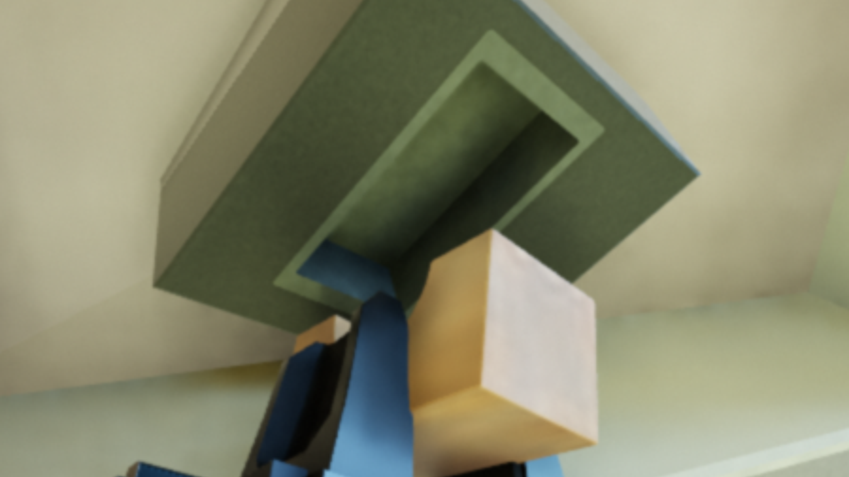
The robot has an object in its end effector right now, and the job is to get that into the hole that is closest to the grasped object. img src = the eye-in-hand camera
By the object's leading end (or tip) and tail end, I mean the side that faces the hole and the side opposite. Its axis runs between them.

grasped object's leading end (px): (435, 318)
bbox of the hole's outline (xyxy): [294, 59, 580, 316]
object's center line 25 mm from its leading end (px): (421, 432)
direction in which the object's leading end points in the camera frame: [0.06, -0.86, 0.50]
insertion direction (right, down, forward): [-0.26, -0.74, 0.62]
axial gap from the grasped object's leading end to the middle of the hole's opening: 0.0218 m
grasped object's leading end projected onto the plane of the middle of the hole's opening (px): (415, 248)
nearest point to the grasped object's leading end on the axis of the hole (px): (457, 278)
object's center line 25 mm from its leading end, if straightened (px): (463, 418)

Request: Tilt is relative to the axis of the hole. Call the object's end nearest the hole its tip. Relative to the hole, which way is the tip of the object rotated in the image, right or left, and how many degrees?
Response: Right, 20 degrees

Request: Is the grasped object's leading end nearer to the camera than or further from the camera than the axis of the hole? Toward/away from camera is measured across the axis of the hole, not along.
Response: further

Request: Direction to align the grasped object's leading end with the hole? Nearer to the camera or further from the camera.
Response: nearer

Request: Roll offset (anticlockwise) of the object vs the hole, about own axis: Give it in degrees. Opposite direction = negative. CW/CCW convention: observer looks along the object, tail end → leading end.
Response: -1

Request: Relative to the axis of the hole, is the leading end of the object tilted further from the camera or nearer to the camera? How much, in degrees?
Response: nearer, 7°

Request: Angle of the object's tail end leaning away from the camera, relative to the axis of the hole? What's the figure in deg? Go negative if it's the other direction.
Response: 7
